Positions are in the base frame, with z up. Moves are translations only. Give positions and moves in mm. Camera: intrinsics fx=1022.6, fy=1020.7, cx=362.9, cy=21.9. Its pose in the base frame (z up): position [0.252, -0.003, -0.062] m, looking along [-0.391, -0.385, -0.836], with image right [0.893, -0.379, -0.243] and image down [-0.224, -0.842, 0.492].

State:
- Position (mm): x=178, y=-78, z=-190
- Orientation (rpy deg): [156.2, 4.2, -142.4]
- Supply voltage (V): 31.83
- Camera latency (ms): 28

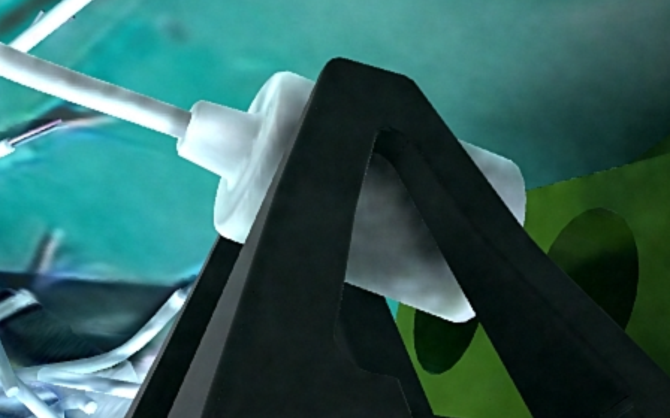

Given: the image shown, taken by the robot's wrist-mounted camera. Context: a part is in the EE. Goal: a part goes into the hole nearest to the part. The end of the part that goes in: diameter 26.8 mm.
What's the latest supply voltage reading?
31.83 V
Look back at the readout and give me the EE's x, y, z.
x=178, y=-78, z=-190
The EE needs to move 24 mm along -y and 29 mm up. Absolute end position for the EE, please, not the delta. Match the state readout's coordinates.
x=178, y=-102, z=-161
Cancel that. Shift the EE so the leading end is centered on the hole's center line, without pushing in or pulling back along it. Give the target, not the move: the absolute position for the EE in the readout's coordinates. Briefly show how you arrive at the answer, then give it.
Now at x=178, y=-78, z=-190
Move by x=1, y=0, z=4
x: 178 + 1 = 179
y: -78 + 0 = -78
z: -190 + 4 = -186
Answer: x=179, y=-78, z=-186
